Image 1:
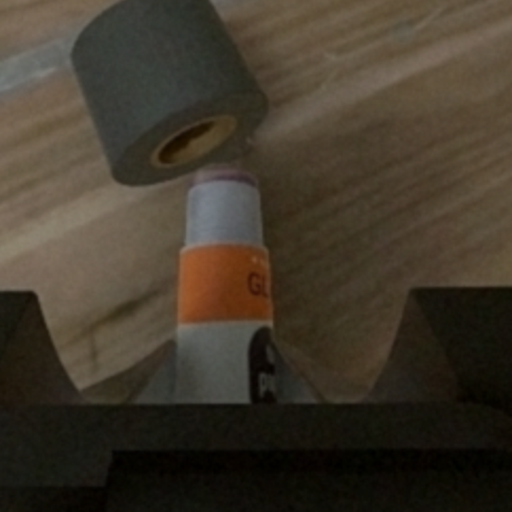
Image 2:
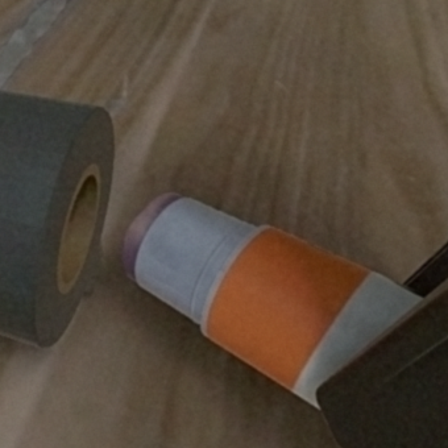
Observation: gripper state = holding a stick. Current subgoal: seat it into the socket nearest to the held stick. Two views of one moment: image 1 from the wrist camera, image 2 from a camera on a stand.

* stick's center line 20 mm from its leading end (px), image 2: (221, 272)
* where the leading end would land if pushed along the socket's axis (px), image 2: (84, 218)
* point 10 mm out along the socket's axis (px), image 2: (119, 238)
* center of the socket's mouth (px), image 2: (80, 229)
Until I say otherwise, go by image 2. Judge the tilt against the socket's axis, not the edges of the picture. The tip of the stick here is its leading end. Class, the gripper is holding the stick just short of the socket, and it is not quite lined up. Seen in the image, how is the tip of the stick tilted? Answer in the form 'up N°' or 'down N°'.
up 14°
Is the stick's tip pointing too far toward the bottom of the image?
No
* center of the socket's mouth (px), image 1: (194, 142)
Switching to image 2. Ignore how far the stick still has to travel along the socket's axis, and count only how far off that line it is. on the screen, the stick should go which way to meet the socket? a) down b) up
a
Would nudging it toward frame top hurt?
Yes
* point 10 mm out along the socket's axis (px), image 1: (206, 167)
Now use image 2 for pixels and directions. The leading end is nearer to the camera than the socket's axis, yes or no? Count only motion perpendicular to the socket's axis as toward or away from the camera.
no
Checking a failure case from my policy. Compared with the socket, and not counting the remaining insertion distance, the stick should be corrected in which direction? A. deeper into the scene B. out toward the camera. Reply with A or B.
B
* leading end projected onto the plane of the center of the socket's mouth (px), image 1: (203, 137)
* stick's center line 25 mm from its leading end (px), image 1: (223, 255)
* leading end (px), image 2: (148, 233)
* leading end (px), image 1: (222, 178)
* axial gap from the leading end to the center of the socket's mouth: 16 mm
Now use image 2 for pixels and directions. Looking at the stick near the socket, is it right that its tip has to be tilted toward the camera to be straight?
Yes
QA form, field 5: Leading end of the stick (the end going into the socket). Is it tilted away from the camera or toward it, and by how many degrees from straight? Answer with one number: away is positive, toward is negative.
22°
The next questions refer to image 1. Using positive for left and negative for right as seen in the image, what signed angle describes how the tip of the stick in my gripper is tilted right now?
-24°
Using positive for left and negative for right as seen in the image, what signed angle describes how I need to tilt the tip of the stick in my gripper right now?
24°
